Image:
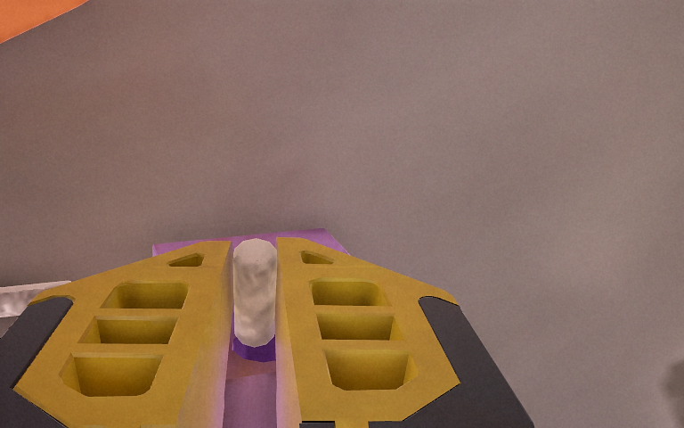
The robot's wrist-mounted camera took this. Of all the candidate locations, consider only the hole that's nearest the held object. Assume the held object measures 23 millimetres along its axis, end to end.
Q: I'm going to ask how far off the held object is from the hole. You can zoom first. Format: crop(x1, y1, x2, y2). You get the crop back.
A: crop(120, 170, 330, 380)
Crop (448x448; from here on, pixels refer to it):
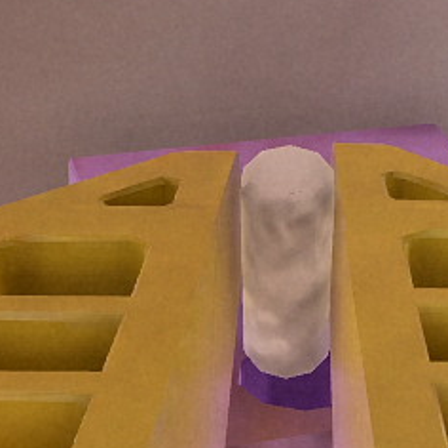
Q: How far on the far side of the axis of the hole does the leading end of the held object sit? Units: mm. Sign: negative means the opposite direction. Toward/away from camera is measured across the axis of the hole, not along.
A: 0.4
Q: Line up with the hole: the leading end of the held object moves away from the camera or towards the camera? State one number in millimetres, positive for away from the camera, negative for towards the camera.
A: -0.4
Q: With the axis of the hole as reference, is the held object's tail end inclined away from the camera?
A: No
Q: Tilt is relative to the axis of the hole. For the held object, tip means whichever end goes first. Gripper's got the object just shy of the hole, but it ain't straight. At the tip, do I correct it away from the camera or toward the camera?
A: Toward
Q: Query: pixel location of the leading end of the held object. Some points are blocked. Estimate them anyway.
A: [287, 349]
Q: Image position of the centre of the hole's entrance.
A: [306, 373]
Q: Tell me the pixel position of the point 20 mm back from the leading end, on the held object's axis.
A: [288, 197]
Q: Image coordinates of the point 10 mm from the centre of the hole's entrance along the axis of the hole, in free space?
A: [308, 273]
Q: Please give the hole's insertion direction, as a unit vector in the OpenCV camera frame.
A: [-0.05, 0.93, 0.35]
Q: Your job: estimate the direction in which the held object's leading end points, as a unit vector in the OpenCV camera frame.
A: [-0.08, 0.72, 0.69]
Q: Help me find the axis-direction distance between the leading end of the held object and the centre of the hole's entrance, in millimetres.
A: 2.2 mm
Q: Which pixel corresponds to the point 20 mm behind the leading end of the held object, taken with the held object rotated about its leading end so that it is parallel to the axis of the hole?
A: [290, 143]
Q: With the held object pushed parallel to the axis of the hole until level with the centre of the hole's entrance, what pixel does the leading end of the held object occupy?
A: [287, 371]
